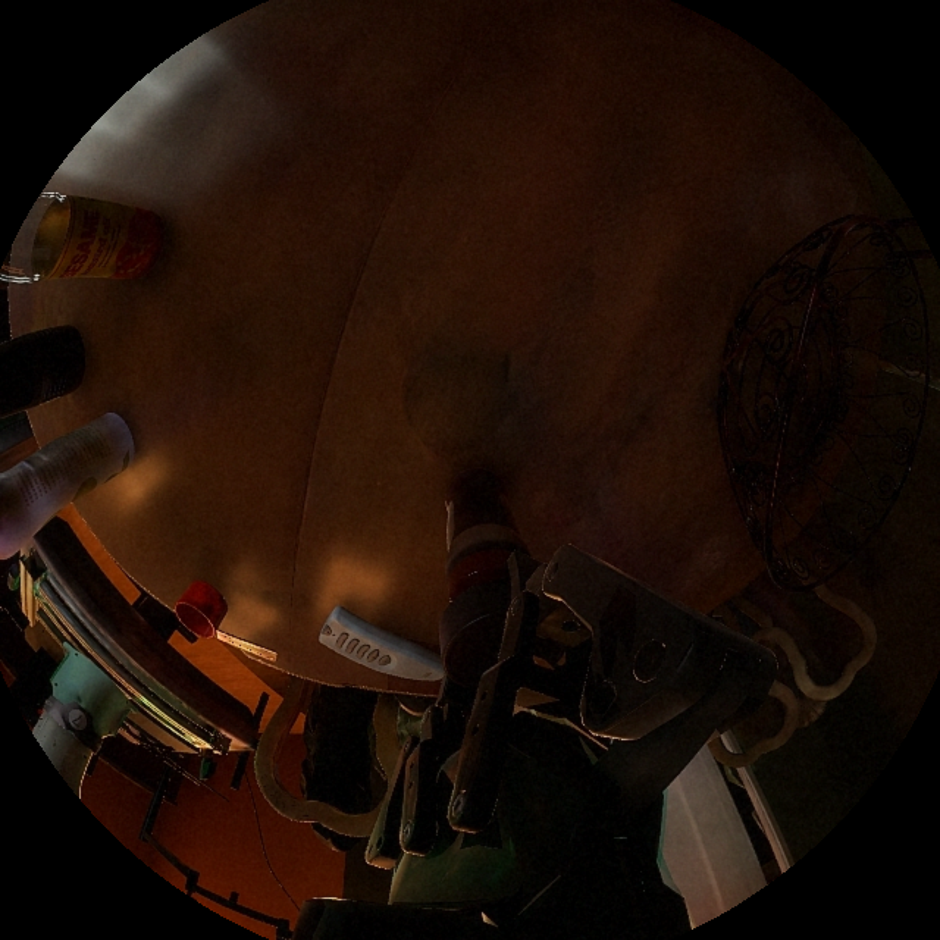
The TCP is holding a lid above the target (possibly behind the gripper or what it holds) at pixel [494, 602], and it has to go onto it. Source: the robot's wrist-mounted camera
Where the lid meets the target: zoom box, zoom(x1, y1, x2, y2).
zoom(400, 550, 560, 710)
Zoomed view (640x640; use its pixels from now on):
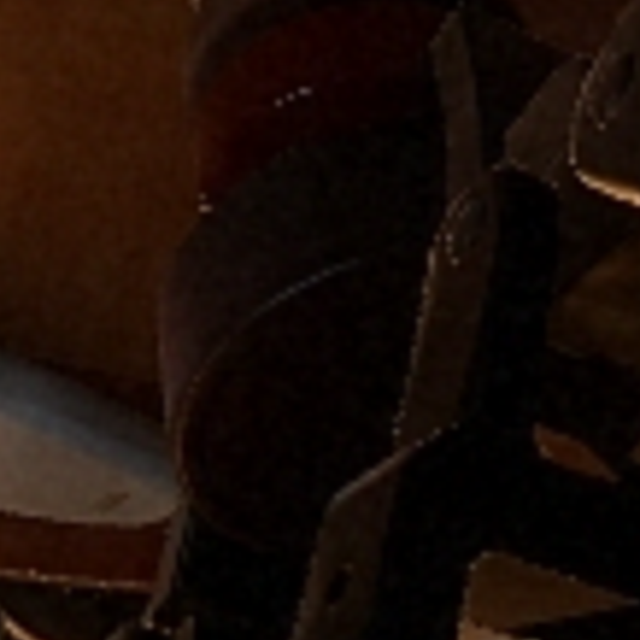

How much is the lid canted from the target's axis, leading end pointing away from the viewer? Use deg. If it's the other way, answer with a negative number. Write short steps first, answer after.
Leading end at (394, 297)
10 mm back along its center line: (415, 363)
If it were straight, that would be at (406, 368)
The difference has a component of 3.8 px toward the viewer
At about 5.93 px/mm, that's 3.8 / 5.93 = 0.6 mm
Its rear end leans asin(0.6 / 10) = 3° that way, so its leading end points away from the viewer
Answer: 3

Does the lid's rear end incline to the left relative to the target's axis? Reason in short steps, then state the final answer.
Leading end at (394, 297)
10 mm back along its center line: (415, 363)
If it were straight, that would be at (406, 368)
The difference has a component of 9.2 px to the right
At about 10.01 px/mm, that's 9.2 / 10.01 = 0.9 mm
Its rear end leans asin(0.9 / 10) = 5° that way, so its leading end points to the left
Answer: No
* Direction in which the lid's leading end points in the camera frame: [-0.14, -0.32, 0.94]
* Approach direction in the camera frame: [-0.06, -0.40, 0.92]
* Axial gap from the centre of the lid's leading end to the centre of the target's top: 13.2 mm
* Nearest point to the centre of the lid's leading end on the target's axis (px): (394, 298)
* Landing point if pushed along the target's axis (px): (380, 212)
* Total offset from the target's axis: 0.2 mm
